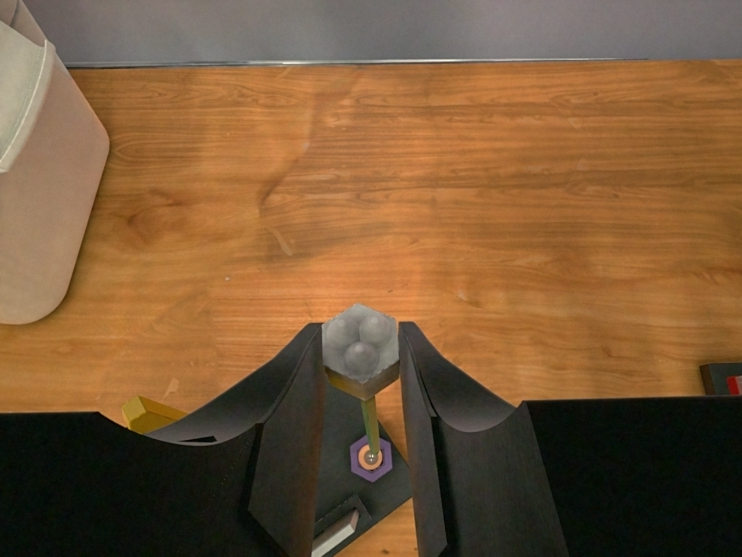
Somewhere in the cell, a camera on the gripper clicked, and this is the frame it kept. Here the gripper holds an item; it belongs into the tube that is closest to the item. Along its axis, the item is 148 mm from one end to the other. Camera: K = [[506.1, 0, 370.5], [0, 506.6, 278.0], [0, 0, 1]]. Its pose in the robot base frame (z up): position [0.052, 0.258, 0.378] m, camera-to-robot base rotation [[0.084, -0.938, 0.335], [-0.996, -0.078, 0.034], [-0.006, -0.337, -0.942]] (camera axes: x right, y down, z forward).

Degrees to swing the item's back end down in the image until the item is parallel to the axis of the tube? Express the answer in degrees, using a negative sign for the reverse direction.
+9.8

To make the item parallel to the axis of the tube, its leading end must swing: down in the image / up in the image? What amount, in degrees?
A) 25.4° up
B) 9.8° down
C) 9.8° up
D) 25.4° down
C

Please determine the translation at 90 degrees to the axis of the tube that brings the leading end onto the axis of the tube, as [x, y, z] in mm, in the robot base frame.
[-2.8, 2.2, 0.0]

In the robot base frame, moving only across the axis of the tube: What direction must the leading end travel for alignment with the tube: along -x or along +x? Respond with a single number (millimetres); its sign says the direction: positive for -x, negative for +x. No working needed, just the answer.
+3

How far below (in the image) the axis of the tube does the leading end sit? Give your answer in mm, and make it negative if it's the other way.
-3

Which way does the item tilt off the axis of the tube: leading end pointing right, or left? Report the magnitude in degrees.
Right, 1.6°

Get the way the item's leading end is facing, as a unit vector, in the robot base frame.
[-0.17, -0.04, -0.99]

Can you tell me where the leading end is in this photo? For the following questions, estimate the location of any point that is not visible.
(374, 451)

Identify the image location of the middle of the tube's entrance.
(370, 456)

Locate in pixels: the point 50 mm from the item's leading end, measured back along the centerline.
(371, 427)

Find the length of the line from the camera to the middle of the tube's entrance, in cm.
28.7 cm

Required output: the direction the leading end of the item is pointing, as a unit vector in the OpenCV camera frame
[0.03, 0.49, 0.87]

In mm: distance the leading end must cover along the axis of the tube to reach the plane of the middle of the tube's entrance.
Unclear when looking along the axis: probably 16 to 46 mm. A side view would help.

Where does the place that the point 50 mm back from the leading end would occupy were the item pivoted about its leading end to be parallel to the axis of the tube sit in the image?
(375, 449)
